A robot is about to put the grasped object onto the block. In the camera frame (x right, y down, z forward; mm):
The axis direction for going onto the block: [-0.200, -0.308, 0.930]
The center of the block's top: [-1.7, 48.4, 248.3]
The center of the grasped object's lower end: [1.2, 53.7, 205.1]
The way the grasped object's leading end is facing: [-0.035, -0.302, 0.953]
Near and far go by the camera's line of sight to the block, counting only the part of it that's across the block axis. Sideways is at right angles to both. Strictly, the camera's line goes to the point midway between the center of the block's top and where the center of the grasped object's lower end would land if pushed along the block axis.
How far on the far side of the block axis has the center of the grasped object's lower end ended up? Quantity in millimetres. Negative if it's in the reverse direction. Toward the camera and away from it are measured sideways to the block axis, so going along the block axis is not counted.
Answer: -9.9

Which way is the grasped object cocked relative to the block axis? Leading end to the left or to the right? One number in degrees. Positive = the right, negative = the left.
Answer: 9

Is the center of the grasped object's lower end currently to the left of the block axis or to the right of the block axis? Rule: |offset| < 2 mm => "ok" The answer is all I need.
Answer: Left

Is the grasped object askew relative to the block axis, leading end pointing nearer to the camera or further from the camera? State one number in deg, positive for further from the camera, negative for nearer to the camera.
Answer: 4
